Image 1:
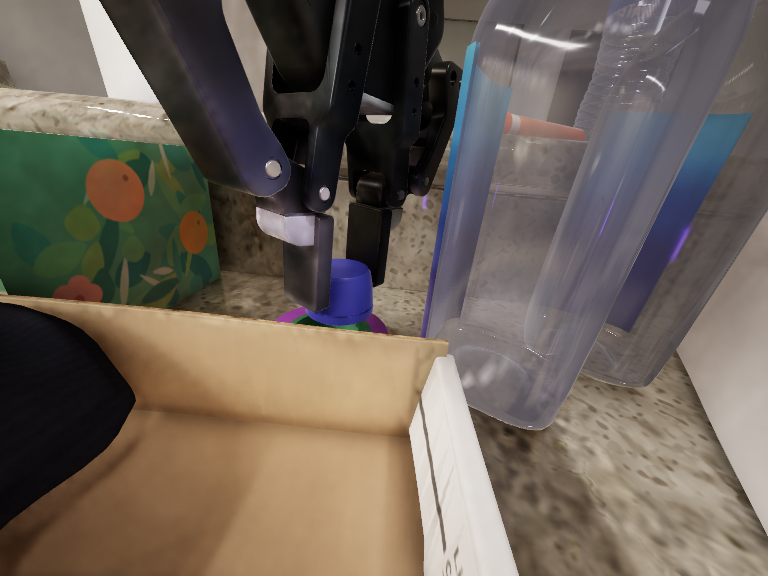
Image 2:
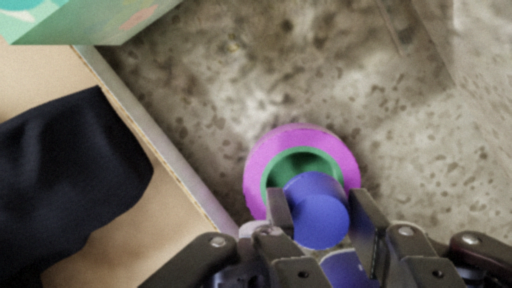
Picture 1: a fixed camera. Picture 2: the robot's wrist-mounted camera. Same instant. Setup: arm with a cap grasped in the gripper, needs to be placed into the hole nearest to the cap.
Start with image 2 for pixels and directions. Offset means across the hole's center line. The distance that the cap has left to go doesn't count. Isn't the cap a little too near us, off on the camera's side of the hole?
No
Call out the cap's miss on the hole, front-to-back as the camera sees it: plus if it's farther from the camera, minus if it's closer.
+4.4 mm
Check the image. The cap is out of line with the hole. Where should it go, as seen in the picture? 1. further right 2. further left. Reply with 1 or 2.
2
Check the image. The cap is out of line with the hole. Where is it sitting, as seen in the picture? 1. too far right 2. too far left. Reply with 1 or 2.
1
